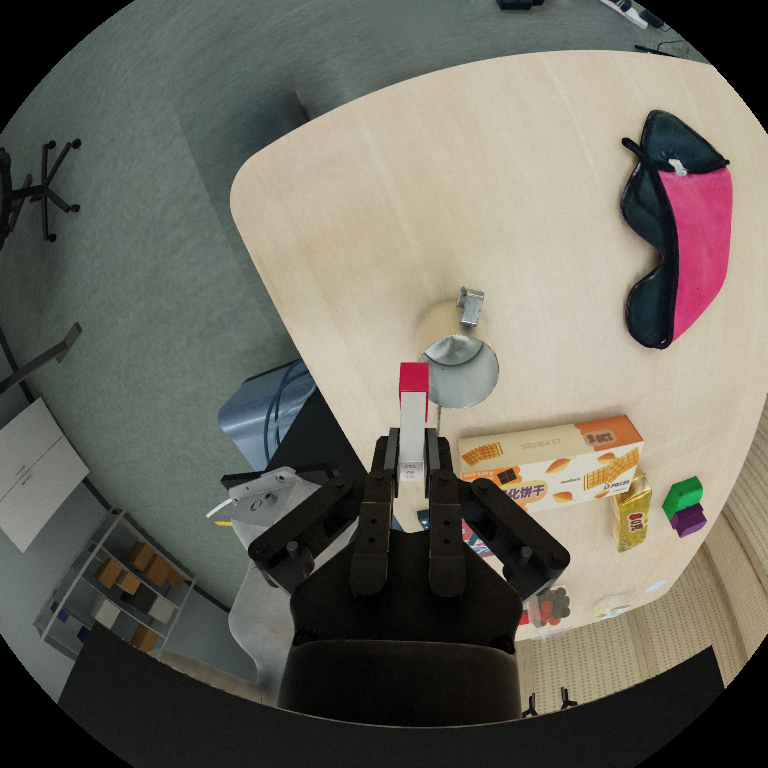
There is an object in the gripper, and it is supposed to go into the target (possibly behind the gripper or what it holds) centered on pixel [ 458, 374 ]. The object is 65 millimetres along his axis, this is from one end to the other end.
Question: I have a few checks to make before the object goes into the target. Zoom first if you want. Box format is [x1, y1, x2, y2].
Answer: [280, 240, 540, 500]
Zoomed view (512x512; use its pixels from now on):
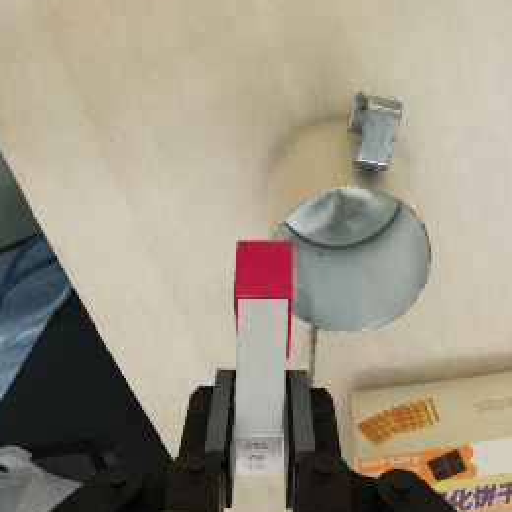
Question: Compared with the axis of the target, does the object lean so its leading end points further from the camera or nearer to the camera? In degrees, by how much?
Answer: nearer, 24 degrees
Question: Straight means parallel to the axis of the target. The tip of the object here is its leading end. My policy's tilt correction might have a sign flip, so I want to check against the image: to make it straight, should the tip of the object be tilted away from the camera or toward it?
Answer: The tip should be tilted away from the camera.
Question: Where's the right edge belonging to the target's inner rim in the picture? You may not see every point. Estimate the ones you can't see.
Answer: [430, 262]
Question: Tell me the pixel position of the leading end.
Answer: [265, 276]
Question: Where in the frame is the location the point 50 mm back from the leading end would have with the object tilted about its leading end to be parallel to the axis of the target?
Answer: [256, 365]
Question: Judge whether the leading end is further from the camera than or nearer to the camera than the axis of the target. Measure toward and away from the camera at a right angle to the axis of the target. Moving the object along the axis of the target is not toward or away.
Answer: nearer
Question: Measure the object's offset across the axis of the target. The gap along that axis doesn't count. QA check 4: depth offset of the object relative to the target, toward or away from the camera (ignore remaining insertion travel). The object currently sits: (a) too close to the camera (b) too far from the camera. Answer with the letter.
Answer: a
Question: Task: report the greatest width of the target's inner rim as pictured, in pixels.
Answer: 160 px
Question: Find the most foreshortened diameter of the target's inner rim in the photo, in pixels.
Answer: 142 px
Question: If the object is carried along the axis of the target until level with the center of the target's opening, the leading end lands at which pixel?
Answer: [268, 248]
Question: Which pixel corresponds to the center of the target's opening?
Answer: [350, 264]
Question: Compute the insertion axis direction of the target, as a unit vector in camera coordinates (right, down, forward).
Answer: [0.13, -0.49, 0.86]
